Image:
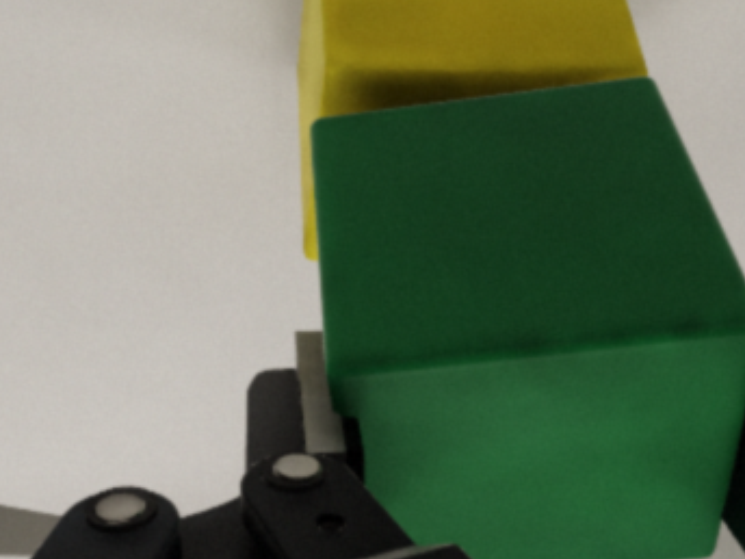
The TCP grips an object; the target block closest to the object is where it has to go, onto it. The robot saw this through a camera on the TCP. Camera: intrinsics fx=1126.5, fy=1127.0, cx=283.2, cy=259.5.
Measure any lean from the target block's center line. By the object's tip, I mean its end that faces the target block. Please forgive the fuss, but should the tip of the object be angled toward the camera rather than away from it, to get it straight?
Yes

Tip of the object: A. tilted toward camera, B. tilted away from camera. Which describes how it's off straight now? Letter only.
B

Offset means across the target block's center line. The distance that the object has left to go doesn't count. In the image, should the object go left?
Yes

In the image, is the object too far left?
No

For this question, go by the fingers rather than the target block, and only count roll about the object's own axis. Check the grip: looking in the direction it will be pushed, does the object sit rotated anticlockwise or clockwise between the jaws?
It sits rotated anticlockwise between the jaws.

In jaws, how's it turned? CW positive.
-7°

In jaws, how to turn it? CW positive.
+7°

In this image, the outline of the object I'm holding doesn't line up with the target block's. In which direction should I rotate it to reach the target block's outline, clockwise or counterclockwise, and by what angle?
Clockwise, 11°.

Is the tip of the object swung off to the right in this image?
No.
